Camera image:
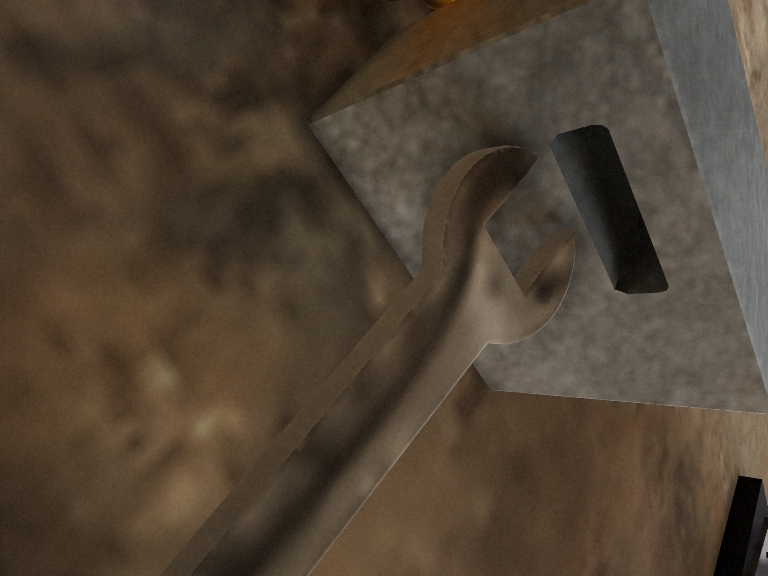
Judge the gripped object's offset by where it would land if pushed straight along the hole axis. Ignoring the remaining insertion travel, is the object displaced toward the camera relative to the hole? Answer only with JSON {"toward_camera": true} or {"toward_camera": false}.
{"toward_camera": true}

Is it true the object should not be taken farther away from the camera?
No

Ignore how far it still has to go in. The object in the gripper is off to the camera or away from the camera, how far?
To the camera, 0.7 mm.

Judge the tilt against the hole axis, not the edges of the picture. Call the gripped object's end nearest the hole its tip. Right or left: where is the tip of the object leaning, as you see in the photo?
right

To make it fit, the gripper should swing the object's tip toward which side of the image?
Left

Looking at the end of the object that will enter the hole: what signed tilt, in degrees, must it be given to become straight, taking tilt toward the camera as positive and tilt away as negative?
-7°

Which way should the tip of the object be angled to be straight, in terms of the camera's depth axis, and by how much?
Away from the camera, 7°

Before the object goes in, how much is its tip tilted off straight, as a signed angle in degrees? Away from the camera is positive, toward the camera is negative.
-7°

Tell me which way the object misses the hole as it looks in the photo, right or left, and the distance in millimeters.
Left, 10.8 millimeters

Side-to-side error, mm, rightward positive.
-10.8 mm
